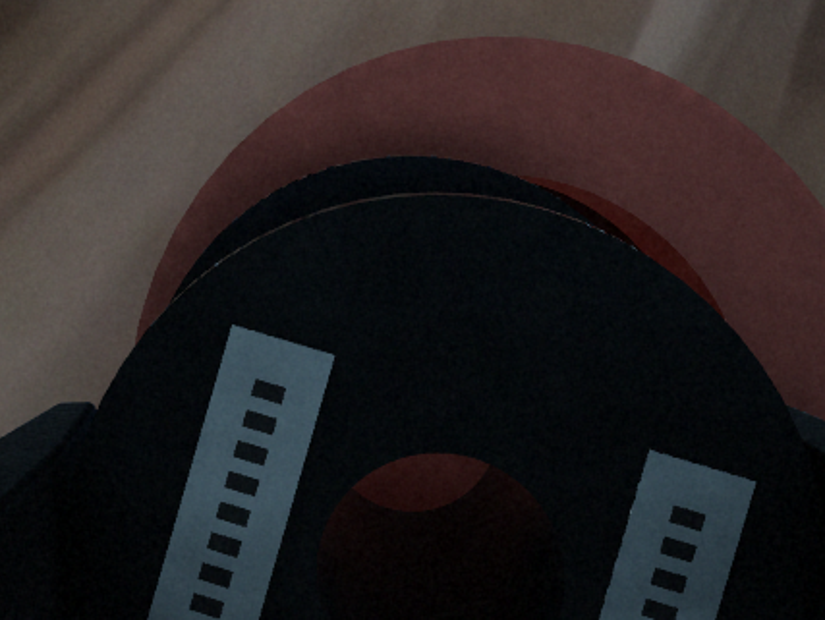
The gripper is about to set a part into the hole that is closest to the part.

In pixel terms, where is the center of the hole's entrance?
(506, 415)

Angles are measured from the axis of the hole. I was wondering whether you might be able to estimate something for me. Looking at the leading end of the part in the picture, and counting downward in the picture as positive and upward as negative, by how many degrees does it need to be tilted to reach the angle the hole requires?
+8°

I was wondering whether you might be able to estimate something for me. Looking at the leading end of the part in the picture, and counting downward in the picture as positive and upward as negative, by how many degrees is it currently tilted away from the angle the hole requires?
-8°

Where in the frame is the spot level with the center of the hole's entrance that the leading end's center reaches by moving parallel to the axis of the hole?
(402, 392)

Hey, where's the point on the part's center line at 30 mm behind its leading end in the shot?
(432, 540)

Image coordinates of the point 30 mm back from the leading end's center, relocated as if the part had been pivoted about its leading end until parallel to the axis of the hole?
(429, 497)

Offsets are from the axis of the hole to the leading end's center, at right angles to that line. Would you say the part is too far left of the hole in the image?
Yes

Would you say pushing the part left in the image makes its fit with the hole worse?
Yes

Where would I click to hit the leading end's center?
(410, 424)

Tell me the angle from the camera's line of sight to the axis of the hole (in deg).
15°

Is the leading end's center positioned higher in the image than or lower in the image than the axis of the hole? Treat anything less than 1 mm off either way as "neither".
higher
